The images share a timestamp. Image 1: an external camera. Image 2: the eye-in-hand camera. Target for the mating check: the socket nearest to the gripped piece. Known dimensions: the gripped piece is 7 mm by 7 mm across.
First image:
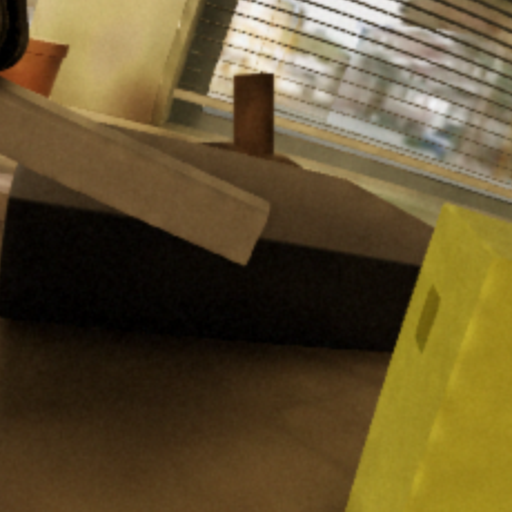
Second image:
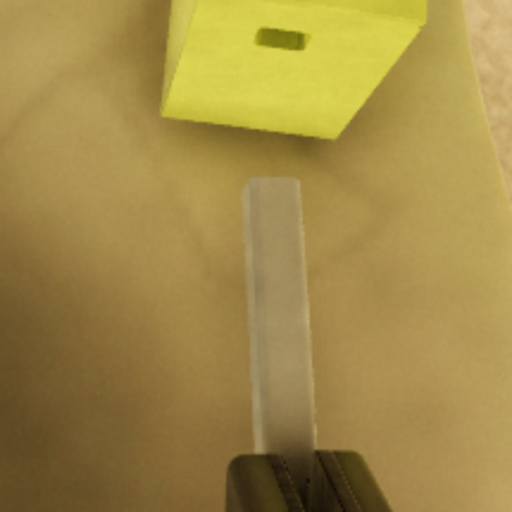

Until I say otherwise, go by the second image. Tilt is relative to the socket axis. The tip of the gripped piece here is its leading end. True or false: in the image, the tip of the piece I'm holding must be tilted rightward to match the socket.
True
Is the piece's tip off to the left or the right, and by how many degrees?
The left, 8°
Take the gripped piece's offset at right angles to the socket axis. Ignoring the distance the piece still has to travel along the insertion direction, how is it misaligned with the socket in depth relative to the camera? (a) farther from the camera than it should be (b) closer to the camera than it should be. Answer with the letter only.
b
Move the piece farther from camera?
Yes
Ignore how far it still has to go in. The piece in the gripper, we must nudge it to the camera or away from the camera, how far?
Away from the camera, 4.5 mm.
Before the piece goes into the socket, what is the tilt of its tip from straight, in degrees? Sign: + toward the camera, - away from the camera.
-9°
